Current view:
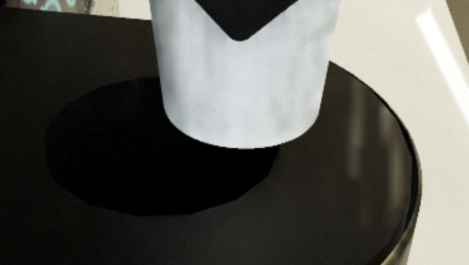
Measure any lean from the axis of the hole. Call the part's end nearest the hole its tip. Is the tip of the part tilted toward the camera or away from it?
toward
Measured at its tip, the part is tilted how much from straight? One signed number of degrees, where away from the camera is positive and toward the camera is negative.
-1.9°
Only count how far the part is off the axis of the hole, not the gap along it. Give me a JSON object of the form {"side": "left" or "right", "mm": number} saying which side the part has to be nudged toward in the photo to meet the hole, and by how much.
{"side": "left", "mm": 18}
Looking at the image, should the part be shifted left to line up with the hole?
Yes
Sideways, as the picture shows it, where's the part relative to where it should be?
Too far right
